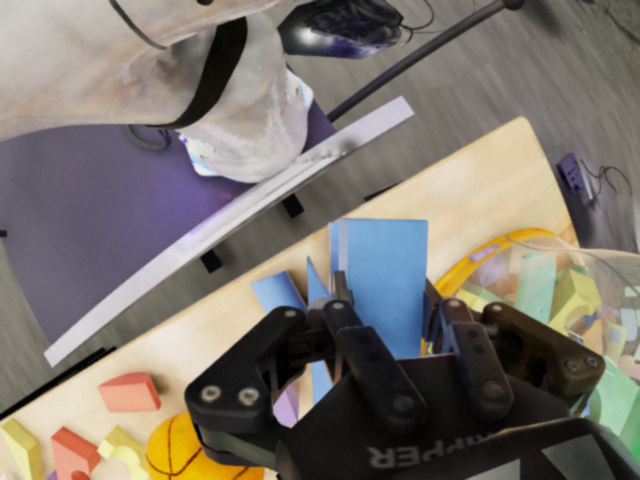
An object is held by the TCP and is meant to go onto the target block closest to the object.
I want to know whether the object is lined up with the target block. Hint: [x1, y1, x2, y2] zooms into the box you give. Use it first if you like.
[270, 170, 470, 370]
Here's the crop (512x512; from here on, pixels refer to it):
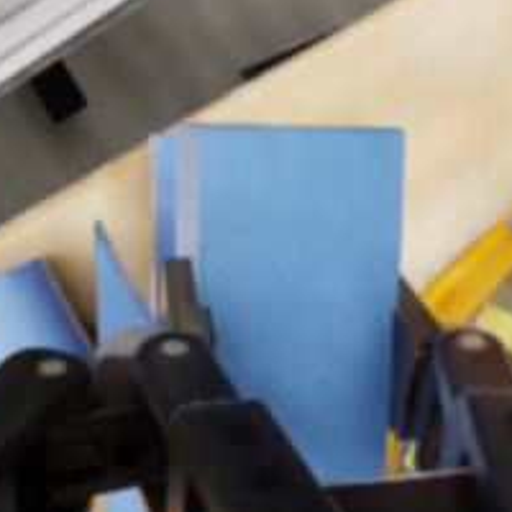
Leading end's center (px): (244, 265)
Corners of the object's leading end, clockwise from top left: (176, 123), (314, 124), (305, 396), (173, 399)
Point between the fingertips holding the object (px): (273, 298)
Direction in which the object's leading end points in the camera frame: [0.00, -0.07, 1.00]
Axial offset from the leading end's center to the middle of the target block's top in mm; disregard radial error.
Can't tell exactly when looking along the axis: roughly 48 to 77 mm. A side view would settle it.
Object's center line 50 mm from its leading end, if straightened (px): (285, 304)
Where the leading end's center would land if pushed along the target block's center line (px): (209, 232)
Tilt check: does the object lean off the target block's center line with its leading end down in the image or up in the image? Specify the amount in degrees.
Up, 1°
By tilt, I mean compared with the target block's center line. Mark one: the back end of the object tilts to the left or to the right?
left
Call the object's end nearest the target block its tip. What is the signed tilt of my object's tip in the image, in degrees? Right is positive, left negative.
2°
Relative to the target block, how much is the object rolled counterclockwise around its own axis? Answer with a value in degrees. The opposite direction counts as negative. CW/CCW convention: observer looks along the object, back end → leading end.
-1
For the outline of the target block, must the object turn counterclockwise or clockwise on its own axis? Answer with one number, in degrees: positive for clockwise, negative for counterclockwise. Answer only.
-1
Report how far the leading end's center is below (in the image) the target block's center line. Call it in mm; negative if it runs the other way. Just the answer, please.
-3
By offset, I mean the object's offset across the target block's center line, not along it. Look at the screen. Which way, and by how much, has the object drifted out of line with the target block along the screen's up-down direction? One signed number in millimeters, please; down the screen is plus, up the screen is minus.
-3 mm
